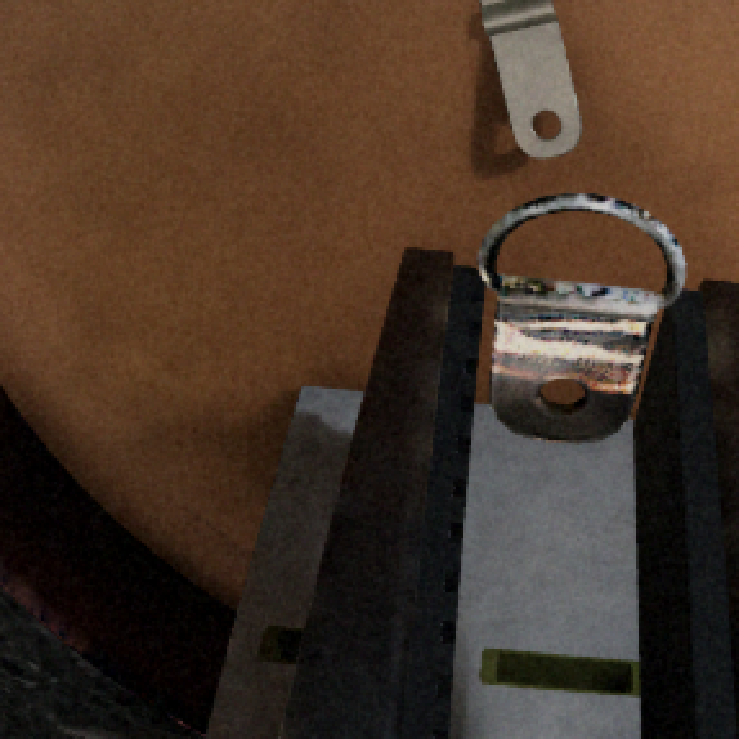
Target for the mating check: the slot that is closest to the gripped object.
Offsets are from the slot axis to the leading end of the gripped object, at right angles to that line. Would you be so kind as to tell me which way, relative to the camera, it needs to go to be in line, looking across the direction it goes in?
Toward the camera
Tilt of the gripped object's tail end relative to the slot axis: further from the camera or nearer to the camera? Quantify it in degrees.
7 degrees nearer
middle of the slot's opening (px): (564, 672)
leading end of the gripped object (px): (555, 439)
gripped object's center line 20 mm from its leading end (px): (578, 290)
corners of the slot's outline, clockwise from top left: (496, 651), (632, 663), (633, 693), (494, 681)
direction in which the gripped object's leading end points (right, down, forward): [-0.14, 0.66, 0.74]
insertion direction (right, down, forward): [-0.14, 0.74, 0.65]
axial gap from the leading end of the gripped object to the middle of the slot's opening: 32.3 mm
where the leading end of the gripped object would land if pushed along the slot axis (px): (525, 642)
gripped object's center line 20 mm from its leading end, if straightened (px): (580, 273)
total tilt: 7 degrees
